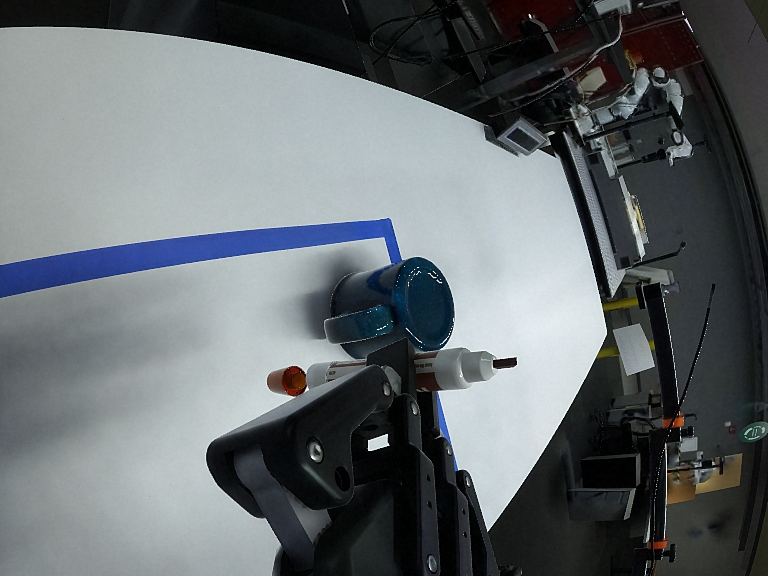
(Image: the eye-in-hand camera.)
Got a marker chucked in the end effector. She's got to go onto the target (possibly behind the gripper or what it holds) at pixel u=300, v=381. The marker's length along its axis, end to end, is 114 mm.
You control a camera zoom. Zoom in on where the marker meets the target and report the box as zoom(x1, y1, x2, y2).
zoom(250, 320, 350, 420)
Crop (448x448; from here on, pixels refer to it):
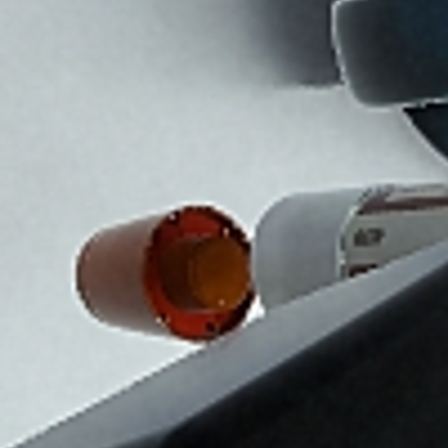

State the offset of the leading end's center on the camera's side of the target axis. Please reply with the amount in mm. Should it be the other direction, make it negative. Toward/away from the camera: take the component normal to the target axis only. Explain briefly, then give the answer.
Leading end at [304, 264], target at [224, 273]
Gap along the axis ≈ 18.7 mm
Pushed straight on, it lands at [221, 268]
Its miss has a component of 2.5 px closer to the camera
Scale that way ≈ 6.24 px/mm
Offset = 2.5 / 6.24 = 0.4 mm
Final answer: 0.4
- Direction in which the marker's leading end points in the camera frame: [-0.77, 0.20, 0.61]
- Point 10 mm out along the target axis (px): [267, 271]
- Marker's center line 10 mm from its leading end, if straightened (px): [354, 261]
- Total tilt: 4°
